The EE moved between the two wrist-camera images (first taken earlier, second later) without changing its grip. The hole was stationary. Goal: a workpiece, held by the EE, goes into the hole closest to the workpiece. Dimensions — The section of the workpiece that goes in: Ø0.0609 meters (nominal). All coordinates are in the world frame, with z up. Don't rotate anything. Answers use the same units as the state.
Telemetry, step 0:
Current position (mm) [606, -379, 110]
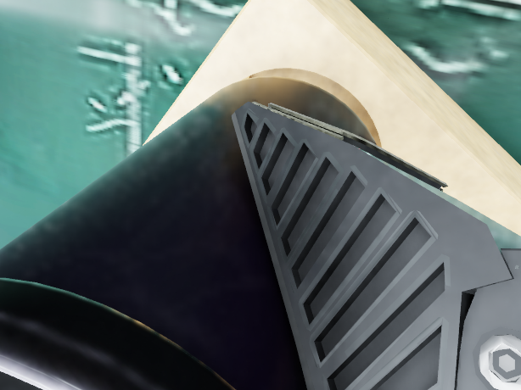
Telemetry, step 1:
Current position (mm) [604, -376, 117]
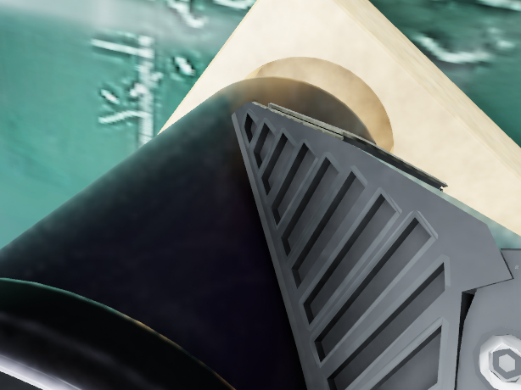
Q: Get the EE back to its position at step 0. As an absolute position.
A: [606, -379, 110]
